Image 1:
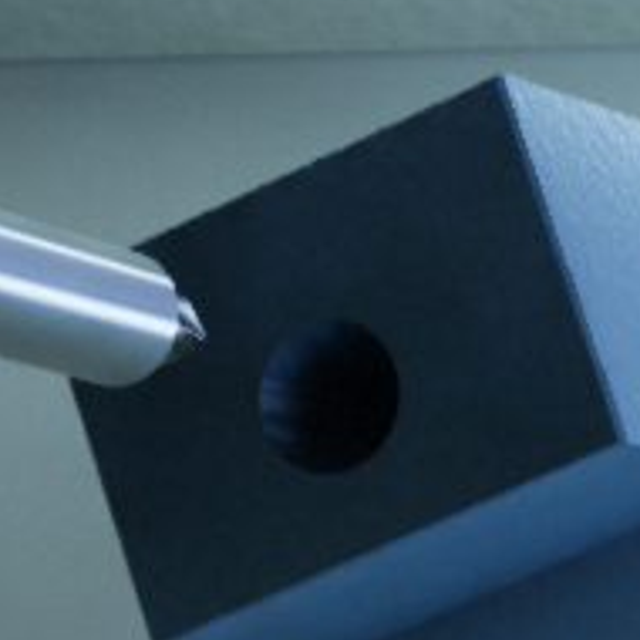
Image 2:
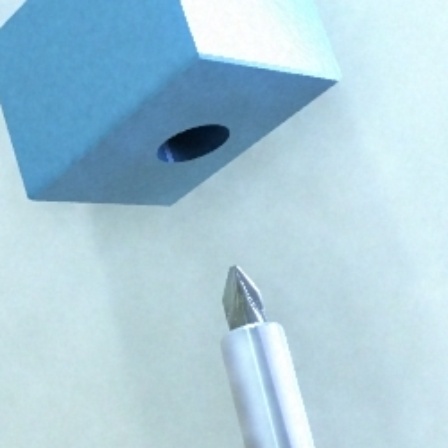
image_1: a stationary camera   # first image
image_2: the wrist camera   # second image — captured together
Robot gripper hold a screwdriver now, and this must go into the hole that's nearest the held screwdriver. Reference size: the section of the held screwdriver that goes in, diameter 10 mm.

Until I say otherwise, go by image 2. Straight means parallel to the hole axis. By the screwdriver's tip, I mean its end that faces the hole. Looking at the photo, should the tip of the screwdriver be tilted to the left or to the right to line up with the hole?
To the left.
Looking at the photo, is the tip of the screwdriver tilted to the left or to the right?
To the right.
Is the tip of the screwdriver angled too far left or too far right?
Too far right
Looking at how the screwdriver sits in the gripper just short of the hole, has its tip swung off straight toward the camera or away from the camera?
Its tip has swung 2° away from the camera.
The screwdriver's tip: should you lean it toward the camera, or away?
toward
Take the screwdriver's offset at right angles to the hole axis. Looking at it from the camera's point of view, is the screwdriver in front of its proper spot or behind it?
front
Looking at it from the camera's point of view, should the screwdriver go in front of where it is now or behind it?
behind
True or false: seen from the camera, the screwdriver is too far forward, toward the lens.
True
